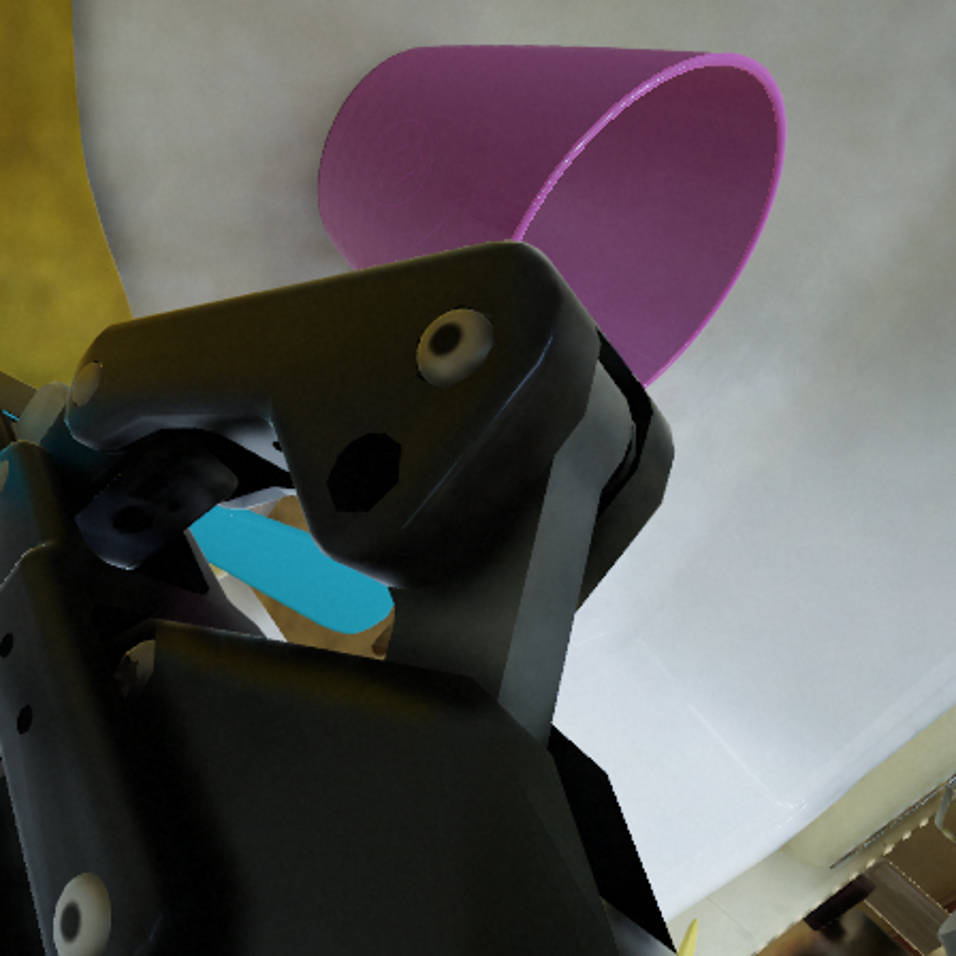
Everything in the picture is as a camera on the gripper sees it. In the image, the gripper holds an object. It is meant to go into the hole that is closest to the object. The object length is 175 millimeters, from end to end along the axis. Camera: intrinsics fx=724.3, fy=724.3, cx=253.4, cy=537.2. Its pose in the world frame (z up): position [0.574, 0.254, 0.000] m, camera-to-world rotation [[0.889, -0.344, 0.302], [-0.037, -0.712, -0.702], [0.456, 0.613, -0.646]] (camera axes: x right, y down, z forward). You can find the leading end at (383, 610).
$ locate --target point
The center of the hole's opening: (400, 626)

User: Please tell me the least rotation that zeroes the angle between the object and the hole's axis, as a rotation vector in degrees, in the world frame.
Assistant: [6, 6, 2]
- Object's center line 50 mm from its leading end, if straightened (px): (264, 576)
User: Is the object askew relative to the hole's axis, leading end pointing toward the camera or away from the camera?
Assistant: Toward
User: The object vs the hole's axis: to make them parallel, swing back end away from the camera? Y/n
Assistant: No
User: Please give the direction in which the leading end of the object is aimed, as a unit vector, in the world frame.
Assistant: [0.71, -0.69, 0.15]
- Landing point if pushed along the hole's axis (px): (418, 620)
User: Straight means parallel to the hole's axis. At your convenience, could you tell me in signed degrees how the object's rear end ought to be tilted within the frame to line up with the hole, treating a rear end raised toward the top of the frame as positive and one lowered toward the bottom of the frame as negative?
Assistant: -6°
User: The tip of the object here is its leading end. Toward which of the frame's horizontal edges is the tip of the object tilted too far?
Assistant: Toward the bottom edge
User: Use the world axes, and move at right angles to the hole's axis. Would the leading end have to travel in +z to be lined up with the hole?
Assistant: No
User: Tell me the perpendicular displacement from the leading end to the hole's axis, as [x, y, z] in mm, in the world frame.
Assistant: [-3.7, -4.0, -3.1]
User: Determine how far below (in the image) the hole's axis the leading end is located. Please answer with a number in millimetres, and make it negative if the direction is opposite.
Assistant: -3.2
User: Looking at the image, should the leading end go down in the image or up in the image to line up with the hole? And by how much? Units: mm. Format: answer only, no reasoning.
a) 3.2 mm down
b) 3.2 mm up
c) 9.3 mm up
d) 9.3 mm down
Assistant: a
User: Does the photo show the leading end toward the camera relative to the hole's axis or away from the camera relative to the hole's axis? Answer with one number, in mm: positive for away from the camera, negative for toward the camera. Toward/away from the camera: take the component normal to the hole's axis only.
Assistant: -5.4
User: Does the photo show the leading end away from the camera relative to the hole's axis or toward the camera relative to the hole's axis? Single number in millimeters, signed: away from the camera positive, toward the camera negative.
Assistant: -5.4
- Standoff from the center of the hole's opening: 18.6 mm
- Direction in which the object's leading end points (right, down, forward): [0.72, 0.34, 0.60]
